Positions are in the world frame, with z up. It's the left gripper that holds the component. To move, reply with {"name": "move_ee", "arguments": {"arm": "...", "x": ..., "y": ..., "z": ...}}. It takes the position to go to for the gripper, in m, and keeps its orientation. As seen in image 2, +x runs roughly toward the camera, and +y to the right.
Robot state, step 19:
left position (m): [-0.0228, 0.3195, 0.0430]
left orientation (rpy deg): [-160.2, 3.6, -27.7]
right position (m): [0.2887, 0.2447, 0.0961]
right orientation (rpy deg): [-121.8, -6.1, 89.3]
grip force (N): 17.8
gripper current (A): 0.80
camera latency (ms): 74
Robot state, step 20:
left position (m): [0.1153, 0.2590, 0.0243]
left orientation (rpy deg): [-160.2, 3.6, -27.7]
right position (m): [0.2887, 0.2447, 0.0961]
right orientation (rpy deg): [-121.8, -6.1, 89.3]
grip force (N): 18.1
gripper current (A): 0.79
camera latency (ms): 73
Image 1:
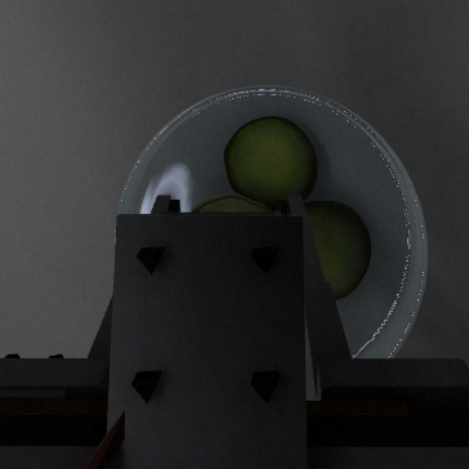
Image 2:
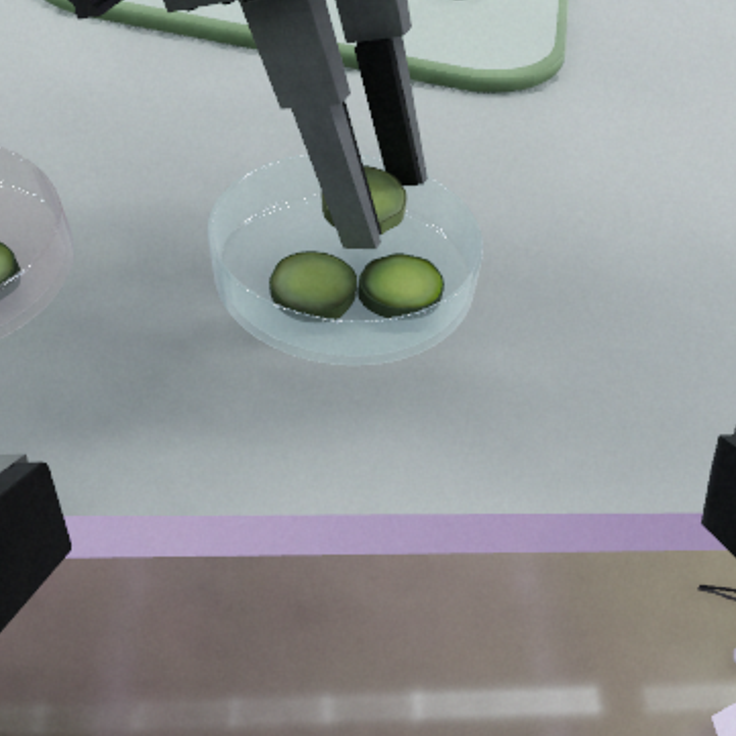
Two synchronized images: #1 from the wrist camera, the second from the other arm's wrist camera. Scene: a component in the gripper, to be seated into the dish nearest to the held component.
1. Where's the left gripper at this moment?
[0.1153, 0.2590, 0.0243]

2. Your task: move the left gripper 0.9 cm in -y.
{"name": "move_ee", "arguments": {"arm": "left", "x": 0.1153, "y": 0.2500, "z": 0.0243}}
